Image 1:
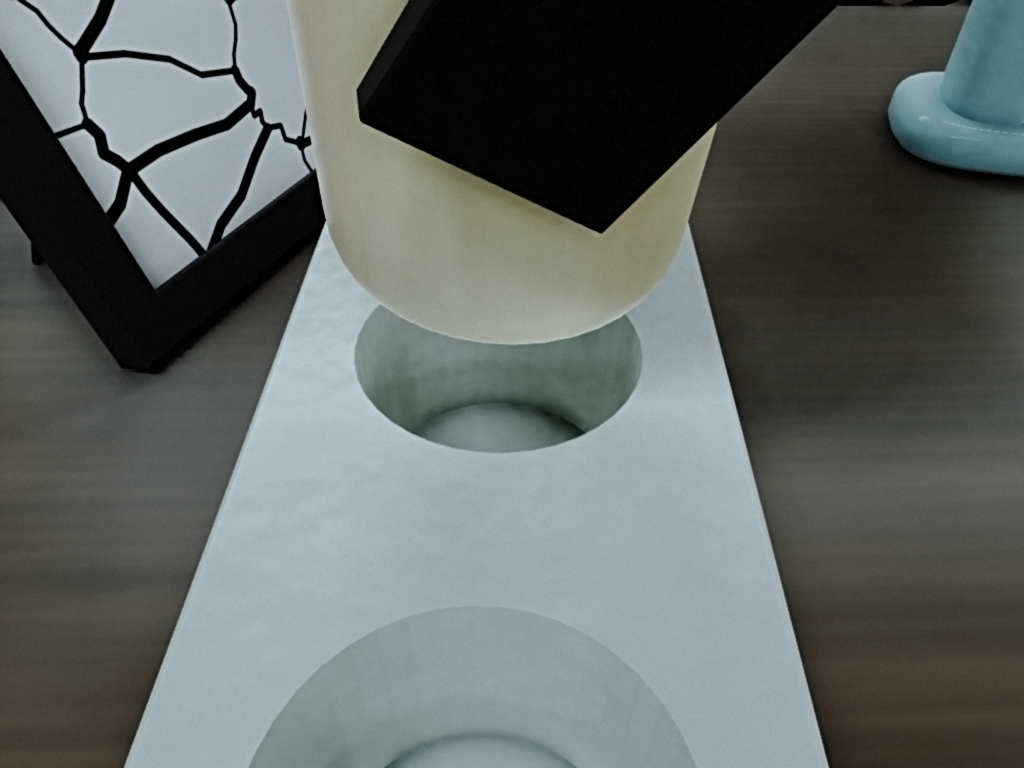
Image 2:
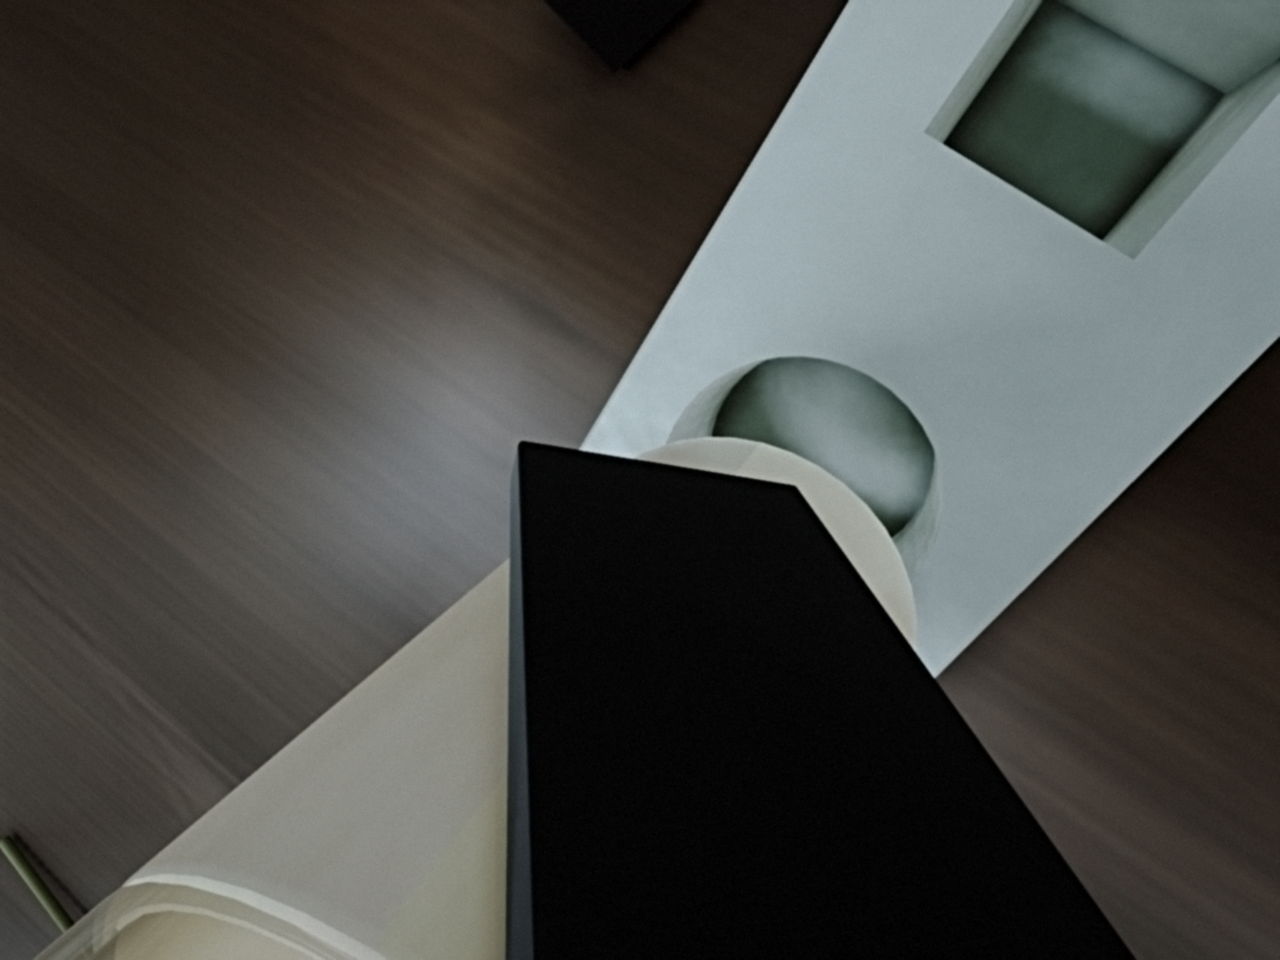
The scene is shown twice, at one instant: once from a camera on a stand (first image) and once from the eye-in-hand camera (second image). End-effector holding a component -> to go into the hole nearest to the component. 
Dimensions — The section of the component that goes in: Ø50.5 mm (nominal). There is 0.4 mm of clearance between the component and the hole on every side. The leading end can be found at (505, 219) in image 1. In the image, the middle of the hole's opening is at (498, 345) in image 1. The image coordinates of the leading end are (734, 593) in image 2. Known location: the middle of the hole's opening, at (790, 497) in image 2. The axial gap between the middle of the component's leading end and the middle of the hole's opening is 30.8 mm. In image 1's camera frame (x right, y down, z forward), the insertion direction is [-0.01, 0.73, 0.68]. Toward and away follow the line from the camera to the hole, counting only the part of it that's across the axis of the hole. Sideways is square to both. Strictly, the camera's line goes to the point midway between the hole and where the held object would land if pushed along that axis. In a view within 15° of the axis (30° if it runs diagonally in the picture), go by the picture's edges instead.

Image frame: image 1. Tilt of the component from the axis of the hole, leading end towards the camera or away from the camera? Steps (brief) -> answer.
If it were straight, the component would be seen about 59° from end-on
It's seen about 49° from end-on
Its tail end leans 59 - 49 = 10° towards the camera, so its leading end points away from the camera
Answer: Away
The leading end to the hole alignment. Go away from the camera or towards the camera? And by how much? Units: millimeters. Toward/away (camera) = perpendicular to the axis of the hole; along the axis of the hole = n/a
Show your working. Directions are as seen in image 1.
Image 1: leading end at (505, 219), hole at (498, 345)
Image 2: leading end at (734, 593), hole at (790, 497)
Let g be the gap along the axis, d the offset away from image 1's camera, and s the offset to the right in image 1
s ≈ 0.9 mm
In image 1 it looks 18.5 mm out along the axis: 0.76 g + 0.65 d = 18.5
In image 2 it looks 16.3 mm out along the axis: 0.29 g - 0.96 d + 0.06 s = 16.3
Solving: g = 30.8 mm, d = -7.6 mm
Answer: 7.6 mm away
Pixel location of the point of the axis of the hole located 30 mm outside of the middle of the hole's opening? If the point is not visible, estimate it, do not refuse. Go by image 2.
(759, 548)
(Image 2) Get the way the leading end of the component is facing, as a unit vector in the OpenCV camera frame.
[0.40, -0.37, 0.84]
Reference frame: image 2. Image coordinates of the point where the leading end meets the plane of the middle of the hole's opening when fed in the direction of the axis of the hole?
(771, 532)
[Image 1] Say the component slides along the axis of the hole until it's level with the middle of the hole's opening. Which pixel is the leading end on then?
(503, 374)
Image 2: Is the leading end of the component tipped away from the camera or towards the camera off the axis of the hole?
Towards
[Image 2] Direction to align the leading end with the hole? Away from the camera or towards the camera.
Towards
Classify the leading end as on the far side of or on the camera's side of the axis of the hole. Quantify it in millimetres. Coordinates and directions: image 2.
7.7 mm to the far side
